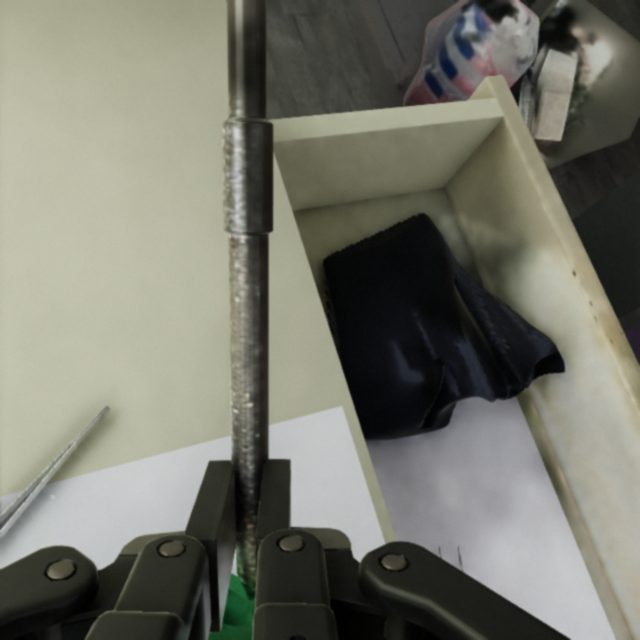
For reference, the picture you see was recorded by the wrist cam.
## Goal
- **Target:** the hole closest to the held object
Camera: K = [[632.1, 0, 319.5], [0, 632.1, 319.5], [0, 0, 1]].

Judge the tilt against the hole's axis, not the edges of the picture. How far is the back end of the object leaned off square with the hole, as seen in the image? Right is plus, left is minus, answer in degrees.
-24°

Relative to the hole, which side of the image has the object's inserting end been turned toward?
Right

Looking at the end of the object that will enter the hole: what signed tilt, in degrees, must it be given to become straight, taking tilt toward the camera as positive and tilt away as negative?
10°

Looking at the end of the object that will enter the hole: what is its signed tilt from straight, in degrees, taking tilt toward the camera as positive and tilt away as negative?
-10°

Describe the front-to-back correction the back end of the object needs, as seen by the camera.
Leaning away from the camera

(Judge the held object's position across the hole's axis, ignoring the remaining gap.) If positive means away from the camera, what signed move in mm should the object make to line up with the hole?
-6.2 mm

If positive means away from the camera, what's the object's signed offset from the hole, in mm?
+6.2 mm

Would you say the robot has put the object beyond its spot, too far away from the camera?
Yes

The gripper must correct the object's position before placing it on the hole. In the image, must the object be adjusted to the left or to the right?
To the left

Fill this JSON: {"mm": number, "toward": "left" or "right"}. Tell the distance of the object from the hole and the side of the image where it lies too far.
{"mm": 5.0, "toward": "right"}

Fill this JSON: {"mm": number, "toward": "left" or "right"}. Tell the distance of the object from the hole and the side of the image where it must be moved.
{"mm": 5.0, "toward": "left"}
